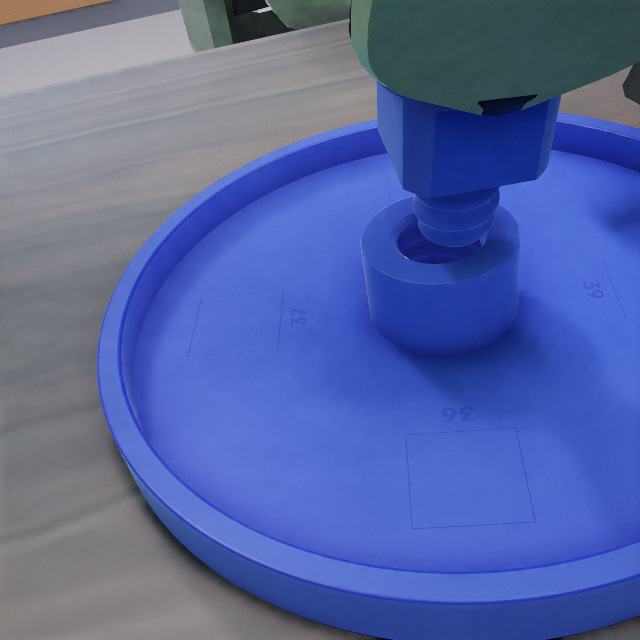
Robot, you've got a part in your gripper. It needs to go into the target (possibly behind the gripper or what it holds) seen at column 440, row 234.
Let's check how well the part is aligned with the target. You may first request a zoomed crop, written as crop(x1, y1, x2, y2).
crop(350, 40, 640, 330)
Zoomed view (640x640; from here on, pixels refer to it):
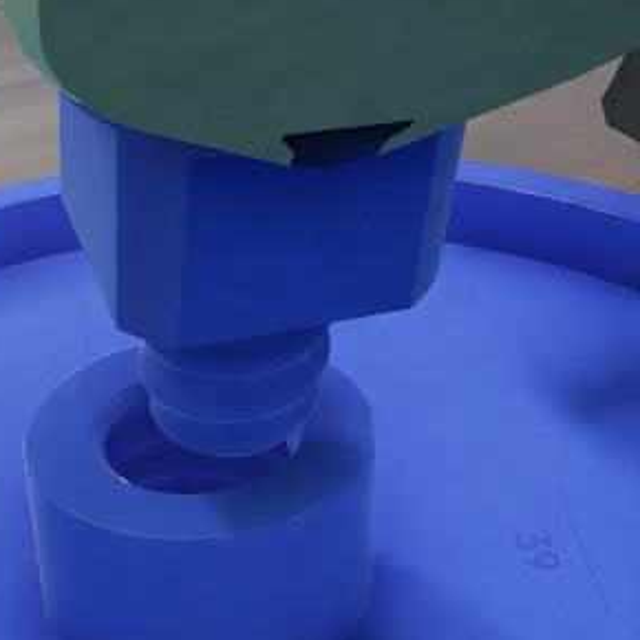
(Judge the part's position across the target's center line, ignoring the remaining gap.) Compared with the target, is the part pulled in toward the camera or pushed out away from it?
Pulled in
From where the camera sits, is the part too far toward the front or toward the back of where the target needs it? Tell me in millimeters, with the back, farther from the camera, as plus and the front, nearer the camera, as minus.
-3.0 mm
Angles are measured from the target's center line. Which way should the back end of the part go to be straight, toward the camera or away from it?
Away from the camera, by 6°.
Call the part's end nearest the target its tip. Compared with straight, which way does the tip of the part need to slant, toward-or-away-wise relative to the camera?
Toward the camera
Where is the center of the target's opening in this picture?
[198, 428]
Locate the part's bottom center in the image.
[224, 415]
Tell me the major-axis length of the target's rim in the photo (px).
208 px
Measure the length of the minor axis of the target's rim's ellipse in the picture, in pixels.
120 px
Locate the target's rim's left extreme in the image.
[94, 435]
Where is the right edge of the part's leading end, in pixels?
[298, 415]
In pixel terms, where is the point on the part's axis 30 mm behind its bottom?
[241, 204]
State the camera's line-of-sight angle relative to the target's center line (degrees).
54°
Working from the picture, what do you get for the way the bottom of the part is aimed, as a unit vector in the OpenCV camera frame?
[0.07, 0.68, 0.73]
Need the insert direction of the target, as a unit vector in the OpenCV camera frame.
[0.15, 0.74, 0.65]
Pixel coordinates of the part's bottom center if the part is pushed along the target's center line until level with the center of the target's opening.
[225, 441]
